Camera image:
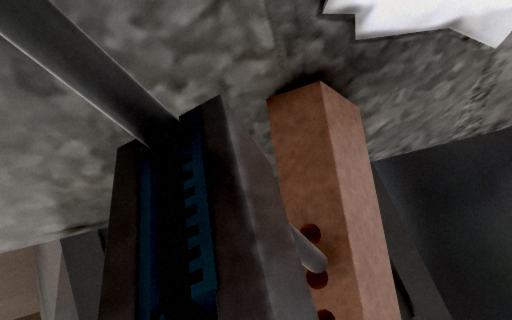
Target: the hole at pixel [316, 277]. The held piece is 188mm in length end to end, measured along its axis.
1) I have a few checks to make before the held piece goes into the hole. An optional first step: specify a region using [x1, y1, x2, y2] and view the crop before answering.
[250, 200, 360, 310]
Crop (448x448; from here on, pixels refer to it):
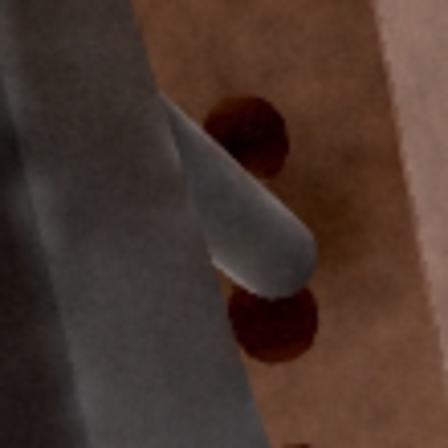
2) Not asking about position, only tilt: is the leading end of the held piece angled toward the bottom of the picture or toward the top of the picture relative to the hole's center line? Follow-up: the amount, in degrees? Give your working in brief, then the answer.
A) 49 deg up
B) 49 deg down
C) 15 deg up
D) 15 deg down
Leading end at (282, 262)
20 mm back along its center line: (212, 203)
If it were straight, that would be at (186, 277)
The difference has a component of 67.1 px toward the top of the picture
At about 12.67 px/mm, that's 67.1 / 12.67 = 5.3 mm
Its tail end leans asin(5.3 / 20) = 15° that way, so its leading end points toward the bottom of the picture
So: D
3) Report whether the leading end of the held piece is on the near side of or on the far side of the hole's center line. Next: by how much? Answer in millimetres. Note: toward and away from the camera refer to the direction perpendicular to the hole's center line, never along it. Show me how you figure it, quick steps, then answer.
Leading end at (282, 262), hole at (272, 315)
Gap along the axis ≈ 5.1 mm
Pushed straight in, it lands at (303, 258)
Its miss has a component of 41.5 px to the near side
Scale that way ≈ 10.08 px/mm
Offset = 41.5 / 10.08 = 4.1 mm
So: near side, 4.1 mm
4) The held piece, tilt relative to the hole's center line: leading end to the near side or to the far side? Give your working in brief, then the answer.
Leading end at (282, 262)
20 mm back along its center line: (212, 203)
If it were straight, that would be at (186, 277)
The difference has a component of 34.8 px to the near side
At about 11.24 px/mm, that's 34.8 / 11.24 = 3.1 mm
Its tail end leans asin(3.1 / 20) = 9° that way, so its leading end points to the far side
So: far side
